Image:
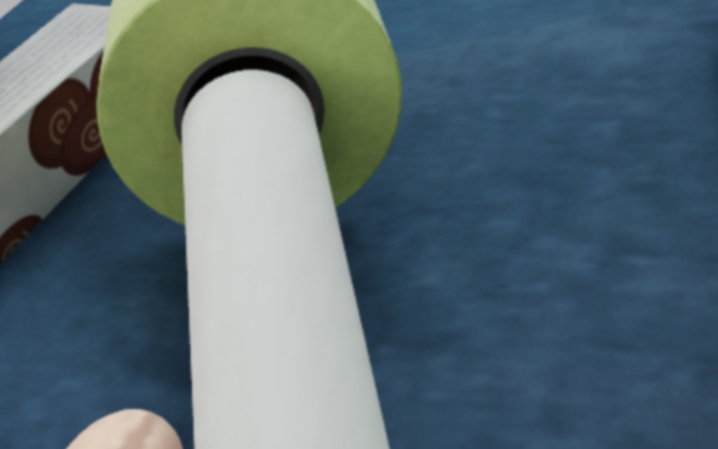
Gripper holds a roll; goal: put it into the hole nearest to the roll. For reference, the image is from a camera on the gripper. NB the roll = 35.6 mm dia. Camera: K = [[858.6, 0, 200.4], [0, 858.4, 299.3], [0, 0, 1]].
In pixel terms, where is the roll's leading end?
(247, 128)
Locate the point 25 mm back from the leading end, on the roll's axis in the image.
(255, 187)
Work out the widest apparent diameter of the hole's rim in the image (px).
134 px
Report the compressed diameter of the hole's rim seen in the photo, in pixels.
116 px
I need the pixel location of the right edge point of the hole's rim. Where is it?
(315, 109)
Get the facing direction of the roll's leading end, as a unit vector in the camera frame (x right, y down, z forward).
[-0.04, -0.72, 0.69]
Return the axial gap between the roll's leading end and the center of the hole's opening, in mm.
6.1 mm
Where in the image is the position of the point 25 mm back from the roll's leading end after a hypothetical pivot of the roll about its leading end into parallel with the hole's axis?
(253, 181)
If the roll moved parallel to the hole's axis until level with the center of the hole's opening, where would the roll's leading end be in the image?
(246, 116)
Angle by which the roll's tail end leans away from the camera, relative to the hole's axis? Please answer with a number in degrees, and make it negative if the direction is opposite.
4
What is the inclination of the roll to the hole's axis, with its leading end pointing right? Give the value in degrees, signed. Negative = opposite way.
-1
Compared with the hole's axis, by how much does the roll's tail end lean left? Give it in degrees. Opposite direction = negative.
-1
